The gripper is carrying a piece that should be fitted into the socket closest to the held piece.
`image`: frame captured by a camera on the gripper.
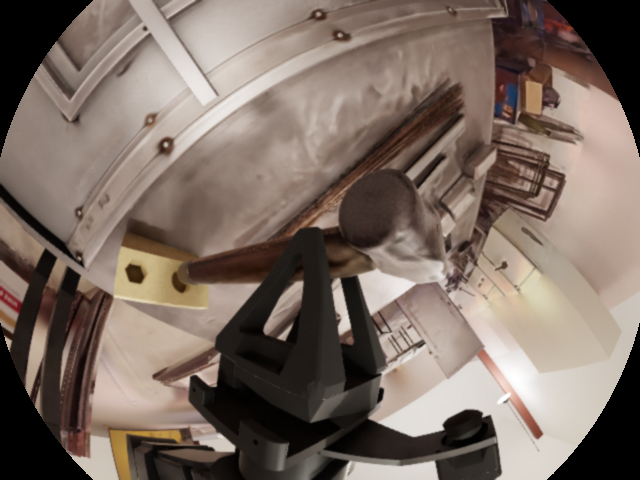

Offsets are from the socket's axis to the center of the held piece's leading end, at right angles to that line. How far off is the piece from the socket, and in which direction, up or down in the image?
6 mm up

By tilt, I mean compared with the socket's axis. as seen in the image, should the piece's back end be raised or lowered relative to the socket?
it should be raised.
